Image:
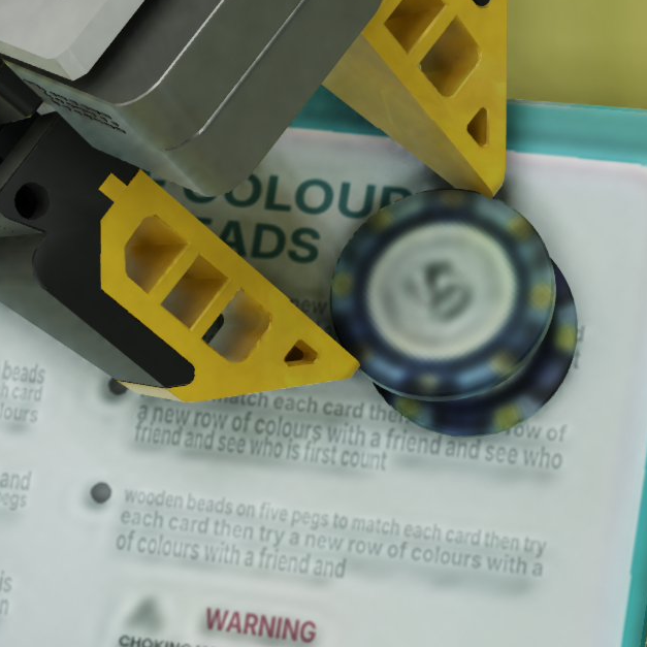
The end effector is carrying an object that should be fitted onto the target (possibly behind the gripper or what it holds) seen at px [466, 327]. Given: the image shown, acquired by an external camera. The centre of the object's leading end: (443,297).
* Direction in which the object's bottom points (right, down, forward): [0.28, 0.35, 0.89]
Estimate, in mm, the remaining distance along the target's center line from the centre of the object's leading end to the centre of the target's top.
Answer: Can't tell exactly when looking along the axis: about 0 to 39 mm. A look from the side would help.
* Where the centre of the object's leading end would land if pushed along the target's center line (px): (444,311)
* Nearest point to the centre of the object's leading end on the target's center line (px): (466,312)
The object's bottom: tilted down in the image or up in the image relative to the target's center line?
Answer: Down
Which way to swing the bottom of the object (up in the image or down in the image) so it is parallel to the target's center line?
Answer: Up
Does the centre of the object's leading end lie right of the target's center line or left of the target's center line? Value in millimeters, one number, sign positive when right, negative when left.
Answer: -4
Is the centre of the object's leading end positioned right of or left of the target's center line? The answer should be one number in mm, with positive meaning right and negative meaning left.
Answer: -4
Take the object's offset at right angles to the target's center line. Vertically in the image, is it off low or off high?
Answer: High
